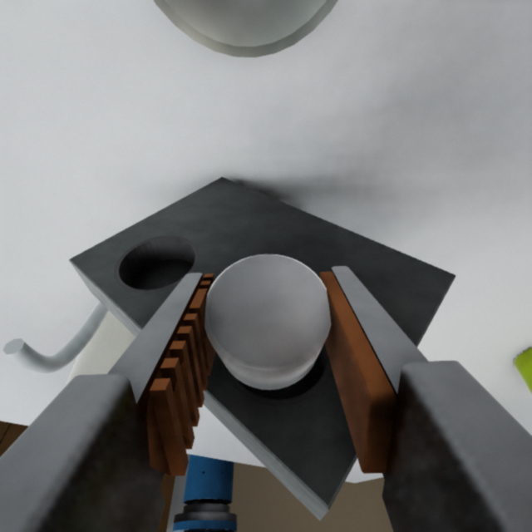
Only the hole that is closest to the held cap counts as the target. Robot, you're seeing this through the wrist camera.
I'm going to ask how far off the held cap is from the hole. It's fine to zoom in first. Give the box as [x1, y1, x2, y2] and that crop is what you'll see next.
[150, 220, 390, 460]
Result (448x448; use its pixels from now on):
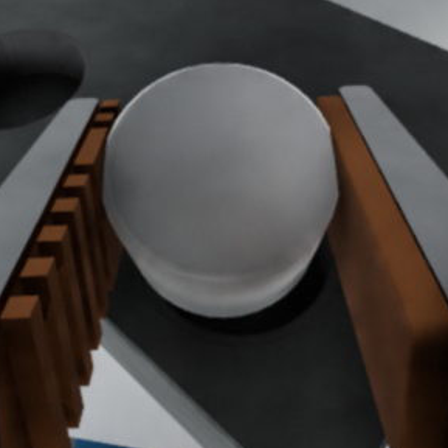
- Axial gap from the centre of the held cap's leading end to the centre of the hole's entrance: 8.1 mm

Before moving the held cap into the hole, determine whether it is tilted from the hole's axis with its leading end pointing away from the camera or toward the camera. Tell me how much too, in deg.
Away, 14°

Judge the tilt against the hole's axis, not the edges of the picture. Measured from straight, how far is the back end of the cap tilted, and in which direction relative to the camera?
14°, toward the camera
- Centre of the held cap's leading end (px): (222, 214)
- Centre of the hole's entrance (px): (238, 241)
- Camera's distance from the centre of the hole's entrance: 8.4 cm
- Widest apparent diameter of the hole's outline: 185 px
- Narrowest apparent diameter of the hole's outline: 168 px
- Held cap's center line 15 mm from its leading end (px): (220, 172)
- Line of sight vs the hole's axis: 30°
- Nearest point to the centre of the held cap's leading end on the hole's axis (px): (238, 210)
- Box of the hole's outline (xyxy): [146, 167, 331, 334]
